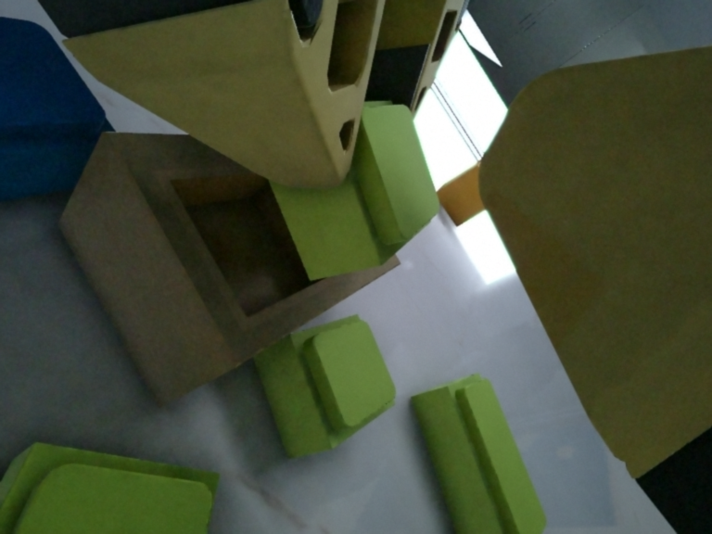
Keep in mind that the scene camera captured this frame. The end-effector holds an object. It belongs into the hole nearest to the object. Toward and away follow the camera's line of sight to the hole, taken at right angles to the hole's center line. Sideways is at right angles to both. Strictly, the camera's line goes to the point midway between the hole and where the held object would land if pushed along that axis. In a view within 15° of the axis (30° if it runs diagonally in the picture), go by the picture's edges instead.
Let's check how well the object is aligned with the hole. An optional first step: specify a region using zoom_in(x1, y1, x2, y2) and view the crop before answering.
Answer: zoom_in(120, 60, 500, 440)
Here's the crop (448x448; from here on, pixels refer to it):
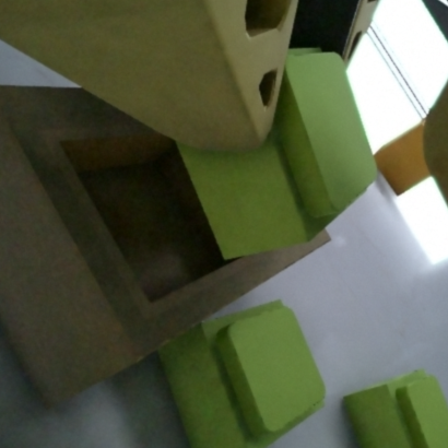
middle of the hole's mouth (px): (170, 203)
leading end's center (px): (238, 162)
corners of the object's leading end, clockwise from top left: (155, 95), (250, 82), (296, 208), (224, 260)
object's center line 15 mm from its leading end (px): (297, 140)
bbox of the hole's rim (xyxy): [57, 131, 254, 303]
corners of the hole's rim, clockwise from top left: (57, 141), (185, 131), (254, 250), (149, 303)
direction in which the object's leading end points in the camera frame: [-0.81, 0.17, 0.56]
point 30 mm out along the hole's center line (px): (272, 115)
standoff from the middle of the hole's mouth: 11 mm
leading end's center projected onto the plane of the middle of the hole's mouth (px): (206, 188)
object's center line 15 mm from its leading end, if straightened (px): (289, 120)
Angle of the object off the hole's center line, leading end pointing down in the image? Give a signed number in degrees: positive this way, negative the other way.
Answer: -15
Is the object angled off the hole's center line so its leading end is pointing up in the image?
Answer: yes
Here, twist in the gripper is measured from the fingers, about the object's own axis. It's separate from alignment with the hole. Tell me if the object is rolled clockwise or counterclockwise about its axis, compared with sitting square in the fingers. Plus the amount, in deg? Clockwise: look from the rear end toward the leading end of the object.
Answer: 8° clockwise
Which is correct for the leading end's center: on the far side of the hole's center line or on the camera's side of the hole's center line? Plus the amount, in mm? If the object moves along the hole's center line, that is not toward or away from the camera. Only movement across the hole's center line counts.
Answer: 12 mm to the far side
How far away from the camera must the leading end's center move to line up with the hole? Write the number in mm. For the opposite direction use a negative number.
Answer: -12
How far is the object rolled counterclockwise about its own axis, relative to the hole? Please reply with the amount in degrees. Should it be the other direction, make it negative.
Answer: 7
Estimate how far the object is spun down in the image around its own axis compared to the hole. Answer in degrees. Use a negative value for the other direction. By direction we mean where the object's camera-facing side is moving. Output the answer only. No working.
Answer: 7
